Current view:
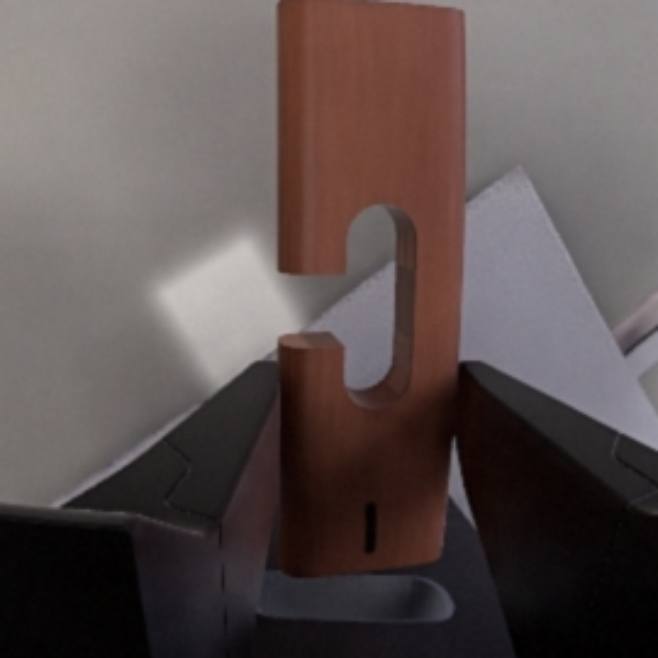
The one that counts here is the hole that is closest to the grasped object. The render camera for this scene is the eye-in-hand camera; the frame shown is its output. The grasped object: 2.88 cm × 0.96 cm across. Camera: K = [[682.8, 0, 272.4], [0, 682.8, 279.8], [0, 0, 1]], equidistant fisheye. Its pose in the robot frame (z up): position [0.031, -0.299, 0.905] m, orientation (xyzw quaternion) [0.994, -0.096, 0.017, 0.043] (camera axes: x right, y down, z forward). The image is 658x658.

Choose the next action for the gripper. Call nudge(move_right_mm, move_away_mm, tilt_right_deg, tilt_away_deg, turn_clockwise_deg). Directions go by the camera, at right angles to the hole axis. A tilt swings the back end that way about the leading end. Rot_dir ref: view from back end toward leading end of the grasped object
nudge(-0.7, 0.5, 5, 6, 6)
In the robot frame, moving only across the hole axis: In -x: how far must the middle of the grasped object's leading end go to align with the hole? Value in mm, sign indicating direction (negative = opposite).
1
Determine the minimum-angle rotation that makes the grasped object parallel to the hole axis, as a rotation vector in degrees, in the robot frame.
[-4, 1, -6]
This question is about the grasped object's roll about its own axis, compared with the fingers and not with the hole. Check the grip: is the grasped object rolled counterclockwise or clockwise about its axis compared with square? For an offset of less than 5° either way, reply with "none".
Counterclockwise
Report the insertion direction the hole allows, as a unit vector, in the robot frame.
[-0.29, -0.96, 0.00]
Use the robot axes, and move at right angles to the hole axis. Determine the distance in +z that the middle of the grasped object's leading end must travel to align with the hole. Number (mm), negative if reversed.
-1
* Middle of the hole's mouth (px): (349, 596)
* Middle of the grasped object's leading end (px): (360, 556)
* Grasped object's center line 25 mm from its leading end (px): (367, 423)
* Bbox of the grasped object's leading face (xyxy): [277, 536, 441, 578]
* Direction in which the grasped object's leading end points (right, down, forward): [0.00, 0.99, 0.16]
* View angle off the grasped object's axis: 58°
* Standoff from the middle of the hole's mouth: 9 mm
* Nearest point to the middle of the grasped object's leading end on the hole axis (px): (356, 554)
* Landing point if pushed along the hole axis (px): (353, 598)
